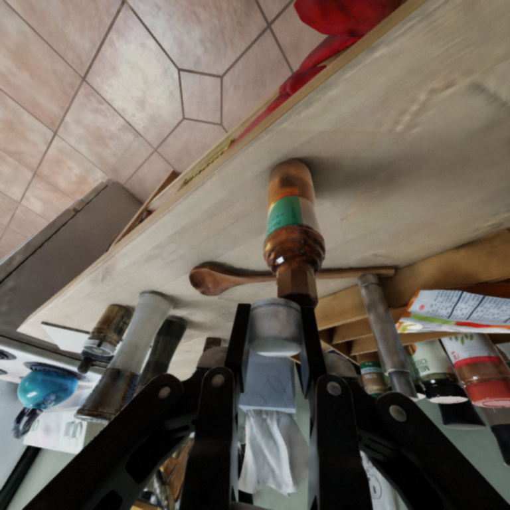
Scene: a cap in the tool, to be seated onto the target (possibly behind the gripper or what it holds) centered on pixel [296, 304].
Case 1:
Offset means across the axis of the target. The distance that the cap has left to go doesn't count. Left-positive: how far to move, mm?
-12 mm
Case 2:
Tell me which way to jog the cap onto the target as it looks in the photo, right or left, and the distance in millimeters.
Right, 12 millimeters
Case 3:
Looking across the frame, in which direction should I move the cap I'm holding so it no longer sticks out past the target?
To the right.
